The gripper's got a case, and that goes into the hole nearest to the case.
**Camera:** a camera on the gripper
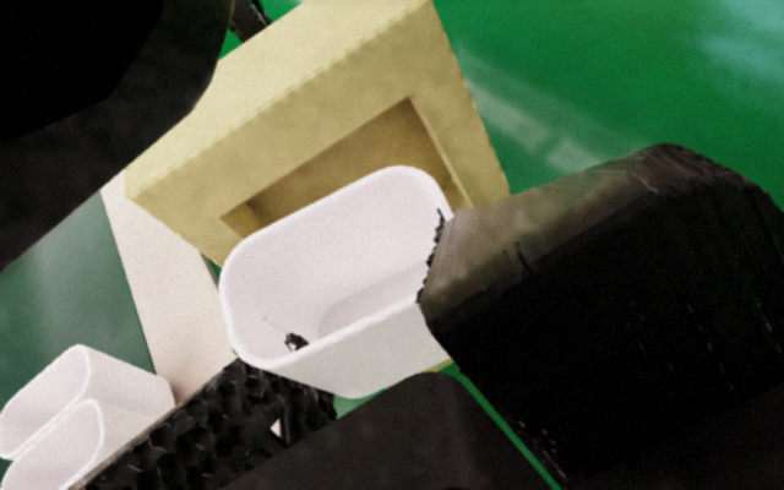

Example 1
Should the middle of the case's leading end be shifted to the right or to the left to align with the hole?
Right
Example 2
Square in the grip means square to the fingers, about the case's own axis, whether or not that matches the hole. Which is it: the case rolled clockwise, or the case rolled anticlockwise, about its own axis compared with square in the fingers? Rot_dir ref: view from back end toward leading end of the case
Clockwise
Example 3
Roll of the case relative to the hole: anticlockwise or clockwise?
Clockwise
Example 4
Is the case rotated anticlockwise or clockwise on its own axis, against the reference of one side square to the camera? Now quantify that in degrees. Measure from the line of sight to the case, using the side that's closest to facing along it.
Anticlockwise, 11 degrees
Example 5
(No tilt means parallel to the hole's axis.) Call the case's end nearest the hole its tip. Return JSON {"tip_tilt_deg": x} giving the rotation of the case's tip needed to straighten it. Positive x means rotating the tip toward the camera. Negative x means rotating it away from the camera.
{"tip_tilt_deg": -13}
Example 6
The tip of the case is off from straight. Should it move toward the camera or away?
away
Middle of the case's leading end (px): [352, 245]
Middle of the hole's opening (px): [363, 217]
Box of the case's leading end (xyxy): [229, 158, 445, 306]
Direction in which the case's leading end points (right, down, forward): [-0.34, -0.82, 0.46]
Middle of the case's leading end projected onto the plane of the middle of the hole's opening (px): [343, 224]
